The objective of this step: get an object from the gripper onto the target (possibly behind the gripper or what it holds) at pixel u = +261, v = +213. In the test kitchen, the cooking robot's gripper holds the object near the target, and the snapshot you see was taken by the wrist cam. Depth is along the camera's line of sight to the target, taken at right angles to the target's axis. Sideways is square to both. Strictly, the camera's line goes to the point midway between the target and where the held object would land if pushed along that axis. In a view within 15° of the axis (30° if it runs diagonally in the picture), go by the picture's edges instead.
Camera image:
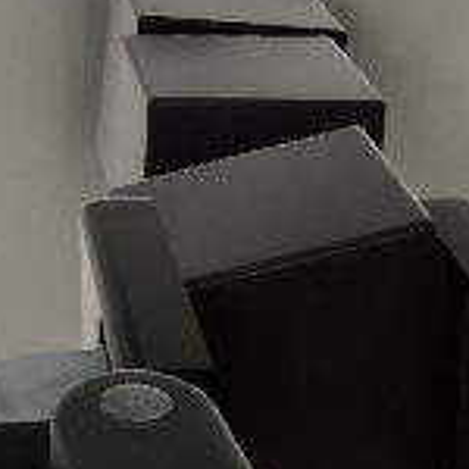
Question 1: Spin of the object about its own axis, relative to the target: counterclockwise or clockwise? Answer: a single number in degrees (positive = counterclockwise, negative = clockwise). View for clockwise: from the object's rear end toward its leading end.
16.0
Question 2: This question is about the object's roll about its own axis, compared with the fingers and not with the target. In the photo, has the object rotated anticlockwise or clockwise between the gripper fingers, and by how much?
It has rotated 14.8° anticlockwise between the fingers.
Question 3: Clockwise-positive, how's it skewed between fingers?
-14.8°
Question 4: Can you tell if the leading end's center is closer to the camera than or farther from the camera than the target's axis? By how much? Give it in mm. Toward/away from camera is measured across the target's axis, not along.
closer, 2.1 mm
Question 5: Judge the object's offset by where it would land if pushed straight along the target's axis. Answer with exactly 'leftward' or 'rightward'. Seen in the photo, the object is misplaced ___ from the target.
leftward
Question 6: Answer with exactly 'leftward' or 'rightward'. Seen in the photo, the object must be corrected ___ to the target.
rightward
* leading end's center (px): [260, 272]
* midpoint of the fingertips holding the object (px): [270, 290]
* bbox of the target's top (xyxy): [137, 98, 390, 323]
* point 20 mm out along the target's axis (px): [302, 290]
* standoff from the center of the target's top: 16.9 mm
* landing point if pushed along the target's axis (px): [229, 208]
